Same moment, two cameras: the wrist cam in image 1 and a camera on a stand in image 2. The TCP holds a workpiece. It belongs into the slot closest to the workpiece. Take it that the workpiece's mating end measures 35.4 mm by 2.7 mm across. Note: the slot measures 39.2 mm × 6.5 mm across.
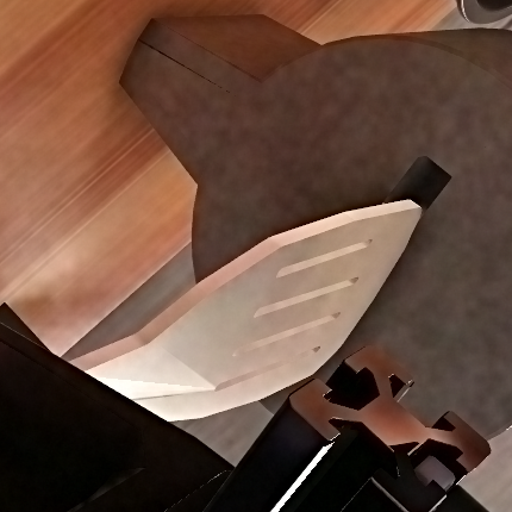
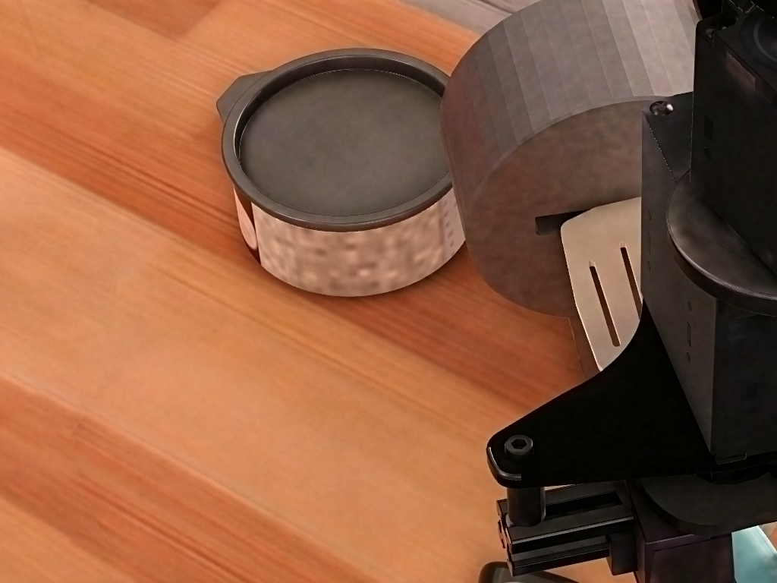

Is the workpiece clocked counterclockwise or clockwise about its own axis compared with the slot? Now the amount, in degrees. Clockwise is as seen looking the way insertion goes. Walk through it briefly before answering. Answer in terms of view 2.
Across its leading end, its midline runs from (578, 212) to (681, 190)
Matched to the slot, that would run from (578, 209) to (681, 194)
So it's rolled about 6° counterclockwise
=> Counterclockwise, 6°

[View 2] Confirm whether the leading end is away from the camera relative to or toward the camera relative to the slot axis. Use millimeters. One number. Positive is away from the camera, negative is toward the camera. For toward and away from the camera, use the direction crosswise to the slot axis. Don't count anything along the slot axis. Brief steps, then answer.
View 2: leading end at (629, 201), slot at (619, 215)
View 1: leading end at (375, 285), slot at (365, 258)
Let g be the gap along the axis, d the offset away from view 2's camera, and s the offset to the right in view 2
s ≈ 3.1 mm
In view 2 it looks -2.2 mm out along the axis: 0.73 g + 0.68 d = -2.2
In view 1 it looks 4.8 mm across the axis (down is positive): -0.71 d + 0.7 s = 4.8
Solving: g = 0.4 mm, d = -3.7 mm
=> -3.7

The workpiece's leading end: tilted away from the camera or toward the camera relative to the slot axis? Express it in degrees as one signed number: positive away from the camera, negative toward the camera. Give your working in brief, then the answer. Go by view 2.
If it were straight, the workpiece would be seen about 47° from end-on
It's seen about 49° from end-on
Its tail end leans 49 - 47 = 2° away from the camera, so its leading end points toward the camera
=> -2

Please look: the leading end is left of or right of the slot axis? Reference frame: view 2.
Right
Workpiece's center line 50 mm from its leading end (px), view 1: (191, 346)
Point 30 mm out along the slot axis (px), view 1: (268, 292)
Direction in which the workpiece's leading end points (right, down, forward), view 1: [0.70, -0.22, 0.68]
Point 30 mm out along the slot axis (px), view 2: (649, 311)
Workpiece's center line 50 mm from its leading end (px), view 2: (682, 372)
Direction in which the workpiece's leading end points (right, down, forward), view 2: [-0.15, -0.75, 0.65]
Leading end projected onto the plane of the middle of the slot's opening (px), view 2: (629, 200)
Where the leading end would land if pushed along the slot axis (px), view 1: (376, 284)

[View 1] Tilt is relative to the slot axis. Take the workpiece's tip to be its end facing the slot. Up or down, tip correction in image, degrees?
Up 2°

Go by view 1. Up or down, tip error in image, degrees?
Down 2°
